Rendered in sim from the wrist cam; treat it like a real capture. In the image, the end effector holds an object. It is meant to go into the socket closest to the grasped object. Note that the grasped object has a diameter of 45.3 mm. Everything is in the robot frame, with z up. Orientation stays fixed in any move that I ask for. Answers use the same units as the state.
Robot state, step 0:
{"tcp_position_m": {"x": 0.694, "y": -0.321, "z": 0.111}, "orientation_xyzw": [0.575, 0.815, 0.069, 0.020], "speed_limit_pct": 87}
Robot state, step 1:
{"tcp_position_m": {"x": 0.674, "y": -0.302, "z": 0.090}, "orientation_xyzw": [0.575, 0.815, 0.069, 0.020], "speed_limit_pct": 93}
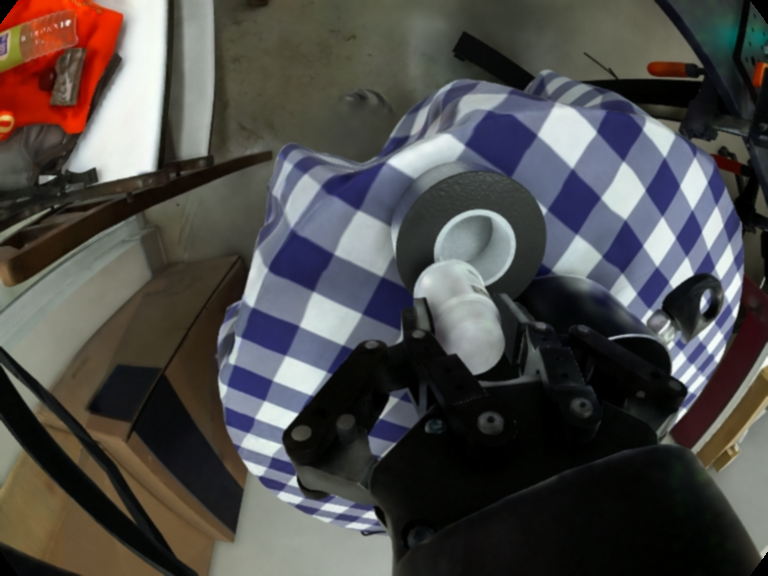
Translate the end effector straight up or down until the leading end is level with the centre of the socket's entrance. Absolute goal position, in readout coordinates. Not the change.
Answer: {"x": 0.674, "y": -0.302, "z": 0.074}

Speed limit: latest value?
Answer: 93%

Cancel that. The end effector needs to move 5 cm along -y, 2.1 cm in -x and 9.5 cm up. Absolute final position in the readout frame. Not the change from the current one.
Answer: {"x": 0.653, "y": -0.352, "z": 0.185}

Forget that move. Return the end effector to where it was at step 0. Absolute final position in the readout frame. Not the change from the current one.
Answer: {"x": 0.694, "y": -0.321, "z": 0.111}
